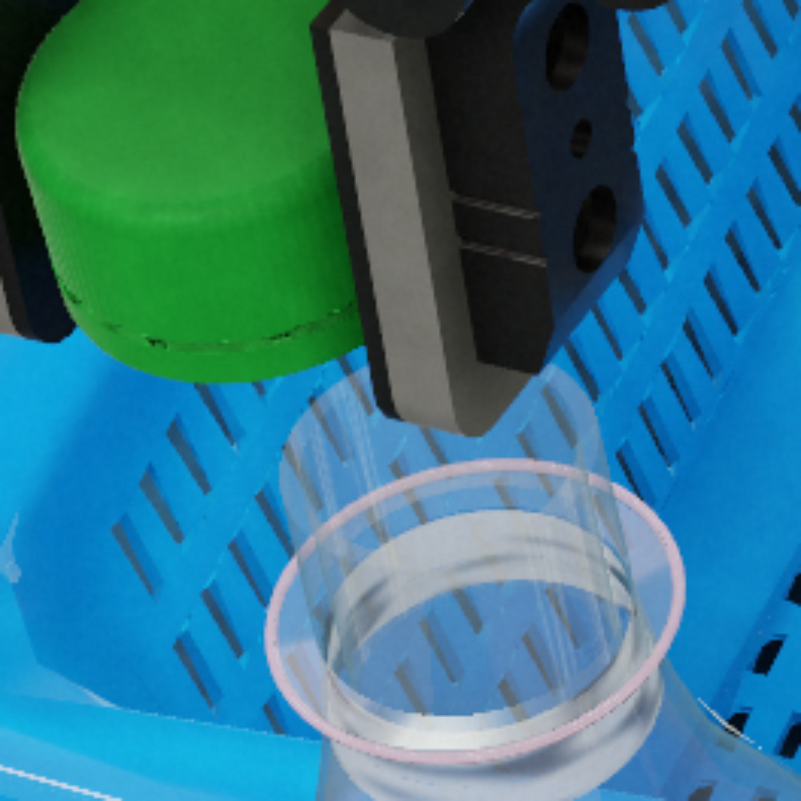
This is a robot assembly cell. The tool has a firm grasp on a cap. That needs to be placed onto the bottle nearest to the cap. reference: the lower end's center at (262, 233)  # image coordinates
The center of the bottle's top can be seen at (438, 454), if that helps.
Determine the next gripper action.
Tilt the cap's rear end 3° right and 2° farther from the camera, pivoting on its lower end. Move the cap 8.9 mm right and 6.3 mm farther from the camera. Then guide it straight on.
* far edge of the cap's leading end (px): (230, 97)
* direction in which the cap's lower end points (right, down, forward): [0.23, 0.66, 0.71]
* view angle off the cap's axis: 47°
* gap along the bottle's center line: 31.3 mm
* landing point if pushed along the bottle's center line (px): (337, 537)
